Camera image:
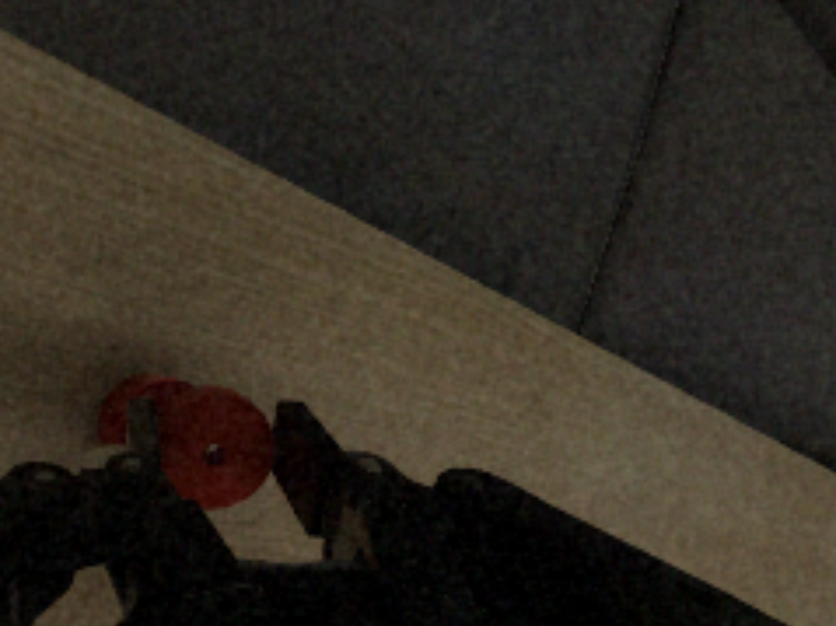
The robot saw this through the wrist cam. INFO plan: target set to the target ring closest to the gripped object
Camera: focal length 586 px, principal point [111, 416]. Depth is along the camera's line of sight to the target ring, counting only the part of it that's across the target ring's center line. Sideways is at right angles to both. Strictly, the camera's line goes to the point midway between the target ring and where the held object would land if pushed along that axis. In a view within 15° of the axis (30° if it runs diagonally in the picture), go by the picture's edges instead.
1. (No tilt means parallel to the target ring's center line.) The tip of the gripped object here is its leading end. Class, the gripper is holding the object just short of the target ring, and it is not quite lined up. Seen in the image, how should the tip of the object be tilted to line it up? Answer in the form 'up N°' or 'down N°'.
down 17°
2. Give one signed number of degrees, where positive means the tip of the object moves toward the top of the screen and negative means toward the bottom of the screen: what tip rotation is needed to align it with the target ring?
-17
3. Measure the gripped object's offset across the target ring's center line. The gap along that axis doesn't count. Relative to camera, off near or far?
Far
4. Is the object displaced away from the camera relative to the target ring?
Yes
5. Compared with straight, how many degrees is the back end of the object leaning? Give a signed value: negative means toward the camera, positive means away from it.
-19°
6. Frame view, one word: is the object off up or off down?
up
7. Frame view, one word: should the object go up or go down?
down
